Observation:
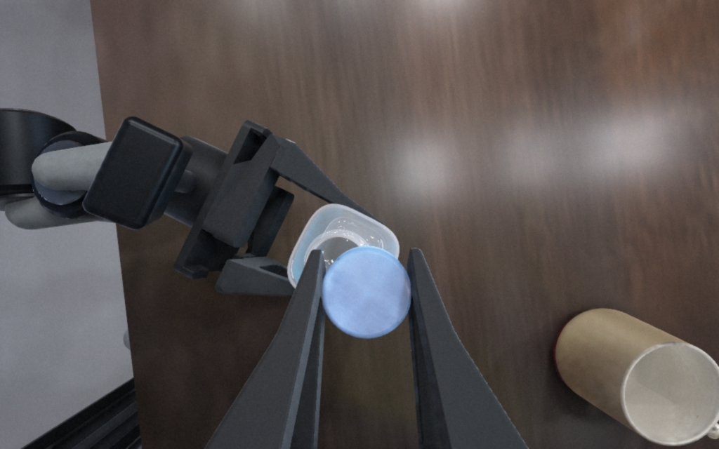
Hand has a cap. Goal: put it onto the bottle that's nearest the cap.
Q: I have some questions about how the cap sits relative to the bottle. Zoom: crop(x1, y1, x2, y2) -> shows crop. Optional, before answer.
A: crop(290, 120, 520, 350)
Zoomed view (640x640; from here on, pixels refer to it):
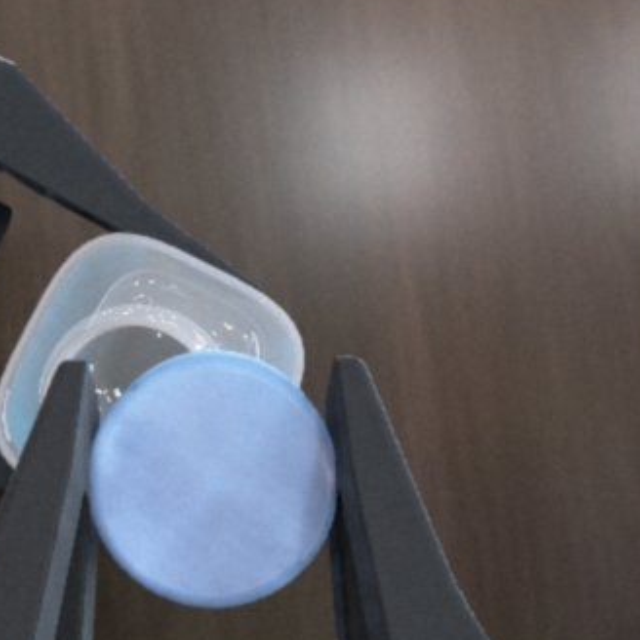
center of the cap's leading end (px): (213, 463)
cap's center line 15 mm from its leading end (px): (212, 482)
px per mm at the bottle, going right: 6.8
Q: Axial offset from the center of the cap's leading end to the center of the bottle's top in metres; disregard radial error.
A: Can't tell exactly from nearly end-on: probably 0.0020 to 0.0180 m. A side view would help.
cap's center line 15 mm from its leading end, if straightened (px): (214, 482)
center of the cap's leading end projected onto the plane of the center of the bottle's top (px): (212, 450)
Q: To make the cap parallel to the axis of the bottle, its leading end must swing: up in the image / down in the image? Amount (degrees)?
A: down, 0.3°
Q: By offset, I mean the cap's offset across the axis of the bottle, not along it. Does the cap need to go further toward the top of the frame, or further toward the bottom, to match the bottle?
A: Further toward the top
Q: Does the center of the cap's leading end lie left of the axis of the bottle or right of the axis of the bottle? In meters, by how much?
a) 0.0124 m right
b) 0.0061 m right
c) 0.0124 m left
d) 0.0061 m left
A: a
